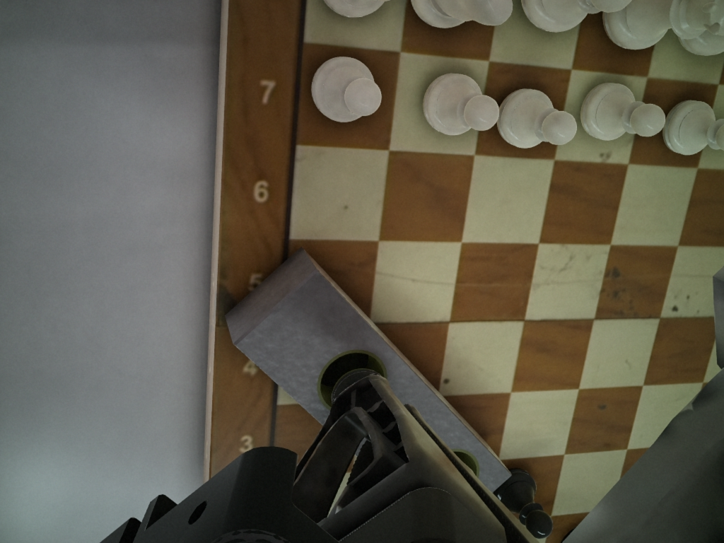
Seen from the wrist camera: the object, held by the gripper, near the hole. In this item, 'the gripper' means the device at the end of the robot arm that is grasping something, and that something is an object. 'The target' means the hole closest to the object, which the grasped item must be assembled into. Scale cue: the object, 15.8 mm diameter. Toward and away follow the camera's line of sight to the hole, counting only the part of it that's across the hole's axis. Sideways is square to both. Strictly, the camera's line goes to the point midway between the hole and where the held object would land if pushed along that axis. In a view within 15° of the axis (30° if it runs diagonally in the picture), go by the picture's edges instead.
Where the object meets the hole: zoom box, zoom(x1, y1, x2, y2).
zoom(290, 330, 420, 460)
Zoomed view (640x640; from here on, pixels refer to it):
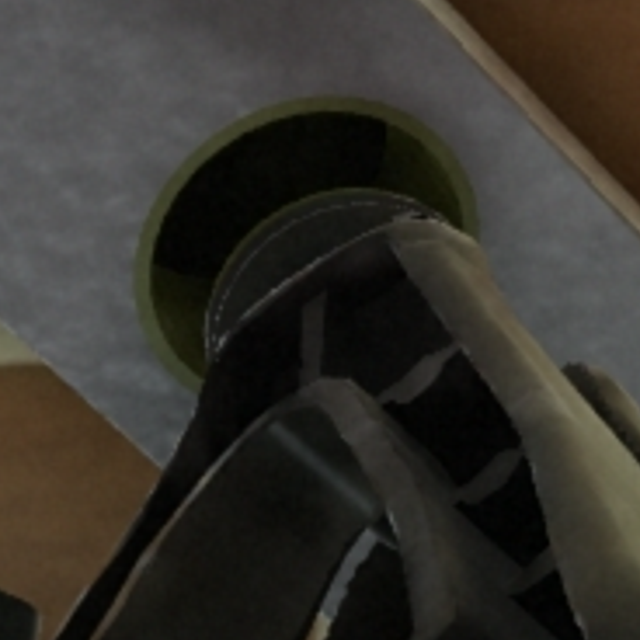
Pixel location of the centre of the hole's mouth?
(308, 259)
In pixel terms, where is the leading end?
(347, 325)
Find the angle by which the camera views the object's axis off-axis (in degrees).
23.2
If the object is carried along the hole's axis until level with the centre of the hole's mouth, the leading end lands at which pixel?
(331, 299)
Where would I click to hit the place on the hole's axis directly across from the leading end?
(323, 285)
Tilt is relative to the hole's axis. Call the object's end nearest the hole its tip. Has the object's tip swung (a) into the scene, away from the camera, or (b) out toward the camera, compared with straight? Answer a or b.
a
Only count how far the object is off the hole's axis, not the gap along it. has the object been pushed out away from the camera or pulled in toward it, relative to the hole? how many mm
pushed out away from the camera, 3.0 mm
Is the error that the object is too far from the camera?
Yes
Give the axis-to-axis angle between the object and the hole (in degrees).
10.5
